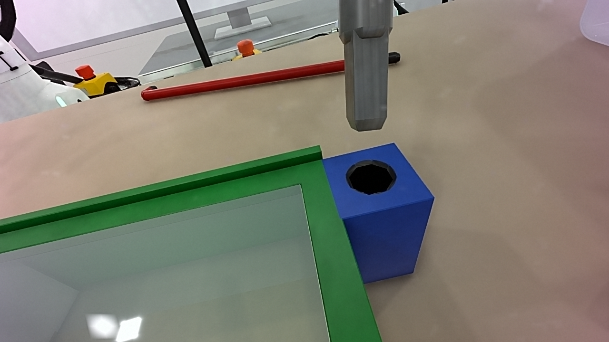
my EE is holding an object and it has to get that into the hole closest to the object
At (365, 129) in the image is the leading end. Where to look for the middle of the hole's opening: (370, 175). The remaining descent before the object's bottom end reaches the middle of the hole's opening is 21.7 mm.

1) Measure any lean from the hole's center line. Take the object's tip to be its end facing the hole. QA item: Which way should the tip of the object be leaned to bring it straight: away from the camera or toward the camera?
The tip should be leaned 25° away from the camera.
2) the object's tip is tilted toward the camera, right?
yes
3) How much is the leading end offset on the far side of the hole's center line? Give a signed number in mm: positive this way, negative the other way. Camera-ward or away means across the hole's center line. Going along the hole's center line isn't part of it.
-5
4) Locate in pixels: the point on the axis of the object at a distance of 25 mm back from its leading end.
(364, 17)
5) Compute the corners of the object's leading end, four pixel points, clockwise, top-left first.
(348, 128), (374, 125), (384, 129), (356, 132)
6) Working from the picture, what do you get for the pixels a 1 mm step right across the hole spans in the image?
3.2
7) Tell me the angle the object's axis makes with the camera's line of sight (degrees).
80°
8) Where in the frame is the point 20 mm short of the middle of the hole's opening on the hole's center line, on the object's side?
(370, 124)
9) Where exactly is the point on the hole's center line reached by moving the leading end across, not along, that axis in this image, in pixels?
(370, 118)
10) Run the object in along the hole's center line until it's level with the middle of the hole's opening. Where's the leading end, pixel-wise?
(366, 186)
